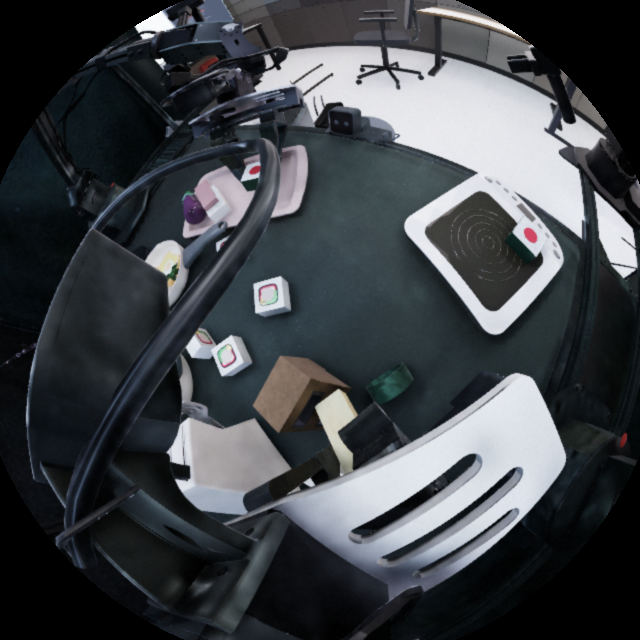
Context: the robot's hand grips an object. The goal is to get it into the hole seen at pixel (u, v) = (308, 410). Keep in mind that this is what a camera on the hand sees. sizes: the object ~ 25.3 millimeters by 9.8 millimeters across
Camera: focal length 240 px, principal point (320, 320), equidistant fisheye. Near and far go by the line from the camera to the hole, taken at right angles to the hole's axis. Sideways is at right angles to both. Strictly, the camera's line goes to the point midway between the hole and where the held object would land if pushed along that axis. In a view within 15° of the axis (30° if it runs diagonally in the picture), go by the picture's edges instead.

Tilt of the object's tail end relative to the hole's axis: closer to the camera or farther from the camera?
closer
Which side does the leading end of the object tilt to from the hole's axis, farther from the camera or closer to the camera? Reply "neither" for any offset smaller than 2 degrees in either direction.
farther
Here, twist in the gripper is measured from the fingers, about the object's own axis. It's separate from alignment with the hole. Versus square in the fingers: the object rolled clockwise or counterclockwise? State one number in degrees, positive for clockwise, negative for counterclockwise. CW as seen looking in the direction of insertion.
0
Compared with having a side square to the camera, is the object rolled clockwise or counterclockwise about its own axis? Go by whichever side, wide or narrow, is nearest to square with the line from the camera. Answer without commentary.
counterclockwise
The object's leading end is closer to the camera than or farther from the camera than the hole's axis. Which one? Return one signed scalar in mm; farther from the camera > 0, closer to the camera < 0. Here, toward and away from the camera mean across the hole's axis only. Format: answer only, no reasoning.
2
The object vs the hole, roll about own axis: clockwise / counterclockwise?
clockwise
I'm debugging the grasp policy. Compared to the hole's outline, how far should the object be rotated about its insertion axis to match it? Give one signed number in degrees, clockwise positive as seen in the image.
-8°
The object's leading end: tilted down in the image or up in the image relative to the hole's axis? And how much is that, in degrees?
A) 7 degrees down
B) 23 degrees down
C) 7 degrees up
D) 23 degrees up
D
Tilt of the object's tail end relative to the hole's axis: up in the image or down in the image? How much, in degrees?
down, 23 degrees
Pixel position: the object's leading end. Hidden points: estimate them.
(329, 399)
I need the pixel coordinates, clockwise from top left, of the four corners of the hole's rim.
(312, 394), (322, 395), (304, 424), (294, 424)
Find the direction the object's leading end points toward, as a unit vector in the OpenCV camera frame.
[-0.34, -0.54, 0.77]
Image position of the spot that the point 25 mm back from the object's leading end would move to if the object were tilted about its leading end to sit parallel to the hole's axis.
(353, 416)
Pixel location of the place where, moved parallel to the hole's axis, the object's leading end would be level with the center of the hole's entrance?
(322, 394)
